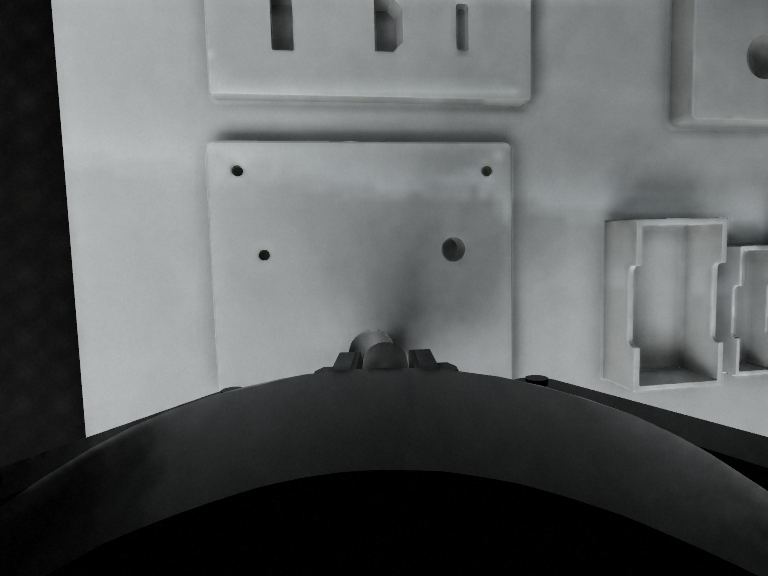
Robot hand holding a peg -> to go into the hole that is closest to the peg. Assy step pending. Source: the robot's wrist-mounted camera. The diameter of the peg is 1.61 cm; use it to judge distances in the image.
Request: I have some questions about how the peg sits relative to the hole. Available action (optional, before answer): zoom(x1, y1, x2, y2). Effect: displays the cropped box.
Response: zoom(320, 300, 440, 420)
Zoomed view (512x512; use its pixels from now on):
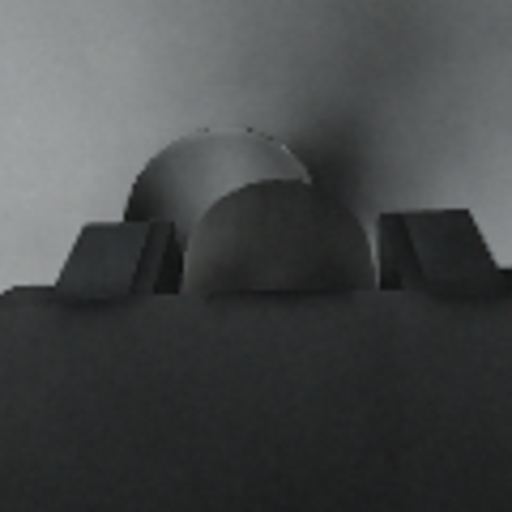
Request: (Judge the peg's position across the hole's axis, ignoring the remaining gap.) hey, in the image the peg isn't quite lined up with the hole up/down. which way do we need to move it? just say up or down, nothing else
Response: up
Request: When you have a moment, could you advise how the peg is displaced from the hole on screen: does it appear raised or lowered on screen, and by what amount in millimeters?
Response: Lowered, 2.6 mm
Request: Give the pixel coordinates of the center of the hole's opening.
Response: (223, 226)
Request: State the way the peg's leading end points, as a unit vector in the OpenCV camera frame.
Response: [0.00, -0.16, 0.99]
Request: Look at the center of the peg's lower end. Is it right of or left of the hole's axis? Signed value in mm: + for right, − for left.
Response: 3.9
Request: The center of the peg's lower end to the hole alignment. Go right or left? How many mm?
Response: Left, 3.9 mm
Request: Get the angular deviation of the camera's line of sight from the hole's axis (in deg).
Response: 15°
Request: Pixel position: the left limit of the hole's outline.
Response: (123, 229)
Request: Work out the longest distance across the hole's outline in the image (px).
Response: 198 px
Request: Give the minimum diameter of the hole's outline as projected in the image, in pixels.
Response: 190 px
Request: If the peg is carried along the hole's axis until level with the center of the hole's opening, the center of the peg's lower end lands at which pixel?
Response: (267, 254)
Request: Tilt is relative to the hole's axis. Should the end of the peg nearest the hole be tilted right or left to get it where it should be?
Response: left
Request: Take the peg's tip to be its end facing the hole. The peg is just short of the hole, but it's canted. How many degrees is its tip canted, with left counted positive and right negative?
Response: -9°
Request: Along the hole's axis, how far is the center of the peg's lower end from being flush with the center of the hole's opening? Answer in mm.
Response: Hard to tell when looking along the axis: roughly 0 to 11 mm. A side view would help.
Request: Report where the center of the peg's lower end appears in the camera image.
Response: (278, 269)
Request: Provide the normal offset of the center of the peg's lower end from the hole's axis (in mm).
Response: 4.7 mm
